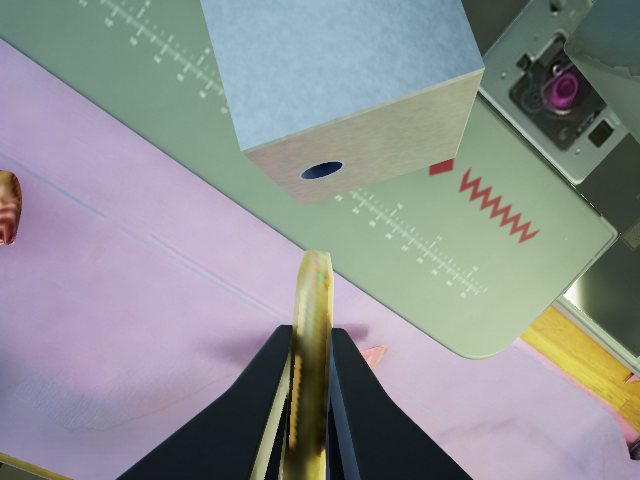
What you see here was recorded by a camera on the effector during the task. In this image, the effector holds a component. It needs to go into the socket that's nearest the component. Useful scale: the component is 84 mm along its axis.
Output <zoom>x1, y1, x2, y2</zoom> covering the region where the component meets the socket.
<zoom>160, 70, 520, 430</zoom>
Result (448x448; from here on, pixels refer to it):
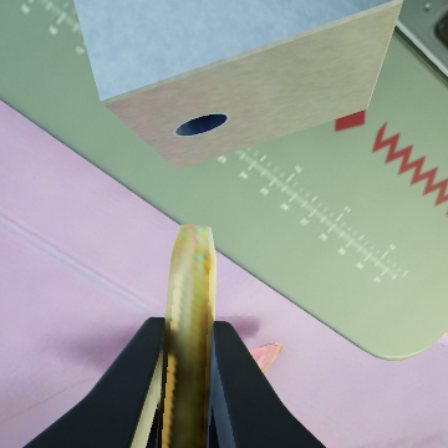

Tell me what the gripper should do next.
Tilt the component's rear end 19° right, pivoting on its leading end. Move the component 6.2 mm right and 0.8 mm farther from the camera. Then slide it straight in.
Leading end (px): (195, 222)
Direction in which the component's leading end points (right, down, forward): [0.06, -0.99, 0.16]
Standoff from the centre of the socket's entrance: 17.9 mm
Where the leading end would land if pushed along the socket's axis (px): (169, 133)
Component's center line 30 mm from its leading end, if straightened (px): (241, 382)
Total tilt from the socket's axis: 19°
